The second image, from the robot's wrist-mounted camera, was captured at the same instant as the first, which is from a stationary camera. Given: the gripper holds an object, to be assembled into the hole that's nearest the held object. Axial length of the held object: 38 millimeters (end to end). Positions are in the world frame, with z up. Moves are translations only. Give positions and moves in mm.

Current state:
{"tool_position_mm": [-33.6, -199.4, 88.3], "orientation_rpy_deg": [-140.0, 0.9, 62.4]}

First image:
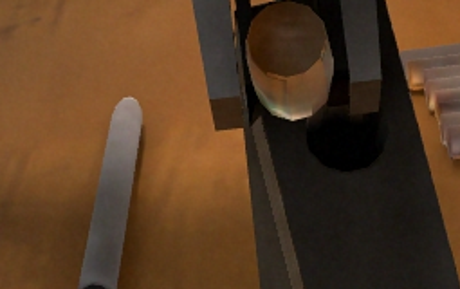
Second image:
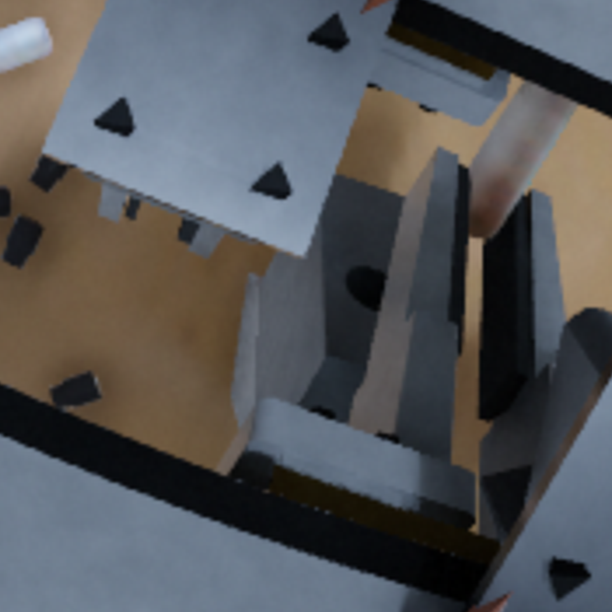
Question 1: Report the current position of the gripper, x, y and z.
[-33.6, -199.4, 88.3]
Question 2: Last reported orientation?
[-140.0, 0.9, 62.4]
